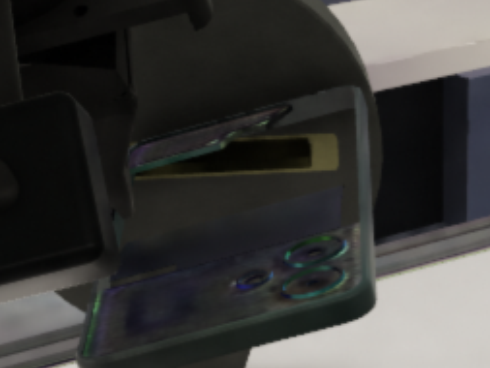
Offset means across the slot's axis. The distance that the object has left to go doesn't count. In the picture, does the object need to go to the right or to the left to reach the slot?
It needs to go to the left.
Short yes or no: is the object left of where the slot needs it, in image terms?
No
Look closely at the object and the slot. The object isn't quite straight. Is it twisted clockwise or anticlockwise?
anticlockwise
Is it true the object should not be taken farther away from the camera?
No
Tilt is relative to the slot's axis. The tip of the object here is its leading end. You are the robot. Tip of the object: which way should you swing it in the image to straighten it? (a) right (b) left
b
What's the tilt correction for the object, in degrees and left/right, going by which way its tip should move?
3.4° left
